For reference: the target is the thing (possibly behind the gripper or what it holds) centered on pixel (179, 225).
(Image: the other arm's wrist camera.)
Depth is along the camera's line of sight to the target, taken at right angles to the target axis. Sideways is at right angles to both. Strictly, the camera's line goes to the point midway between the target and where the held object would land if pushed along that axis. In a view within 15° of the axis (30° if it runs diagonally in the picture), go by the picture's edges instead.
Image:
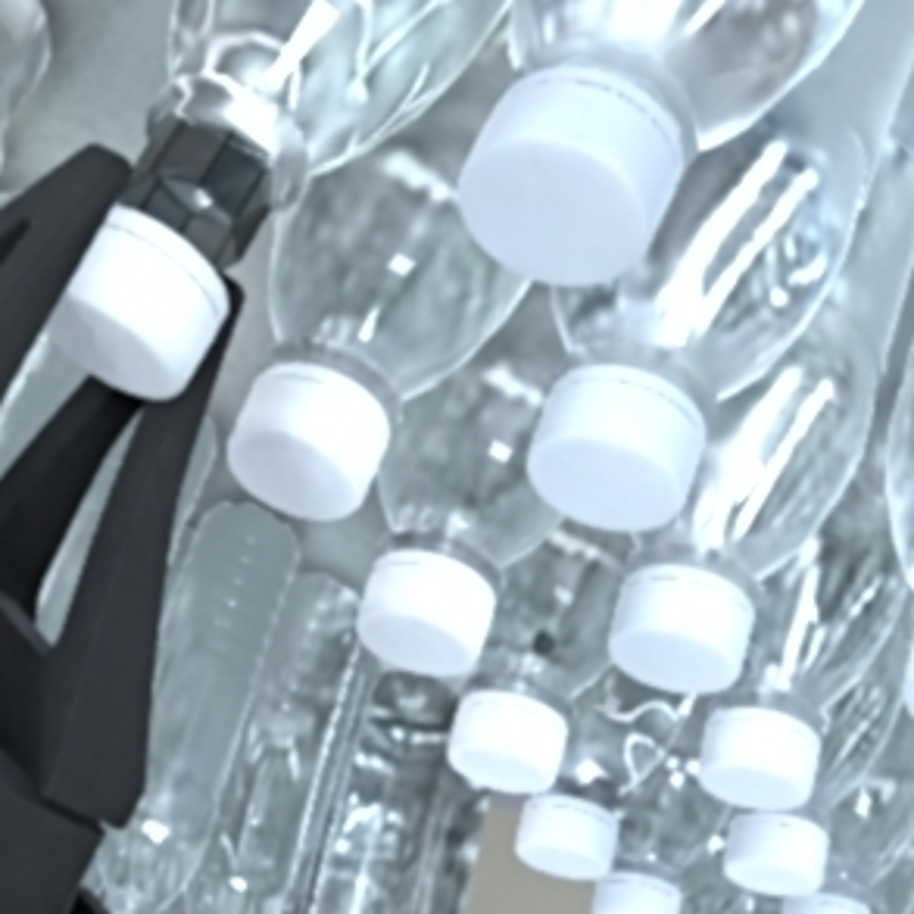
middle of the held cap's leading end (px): [154, 263]
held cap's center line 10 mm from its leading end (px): [118, 322]
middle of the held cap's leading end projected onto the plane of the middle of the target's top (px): [174, 229]
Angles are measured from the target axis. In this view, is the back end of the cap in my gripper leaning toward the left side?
Yes
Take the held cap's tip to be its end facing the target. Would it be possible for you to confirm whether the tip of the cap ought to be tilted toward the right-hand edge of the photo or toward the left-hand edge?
It ought to be tilted toward the left-hand edge.
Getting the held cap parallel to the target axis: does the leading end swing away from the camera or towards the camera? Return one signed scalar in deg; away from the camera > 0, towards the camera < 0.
+11.9
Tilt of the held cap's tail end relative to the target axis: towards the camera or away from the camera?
away
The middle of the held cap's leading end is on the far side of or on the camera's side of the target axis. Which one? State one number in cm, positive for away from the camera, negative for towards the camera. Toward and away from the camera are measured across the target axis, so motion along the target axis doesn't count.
+0.16
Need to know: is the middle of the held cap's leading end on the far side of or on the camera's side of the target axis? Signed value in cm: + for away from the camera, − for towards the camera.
+0.16
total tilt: 12.1 degrees
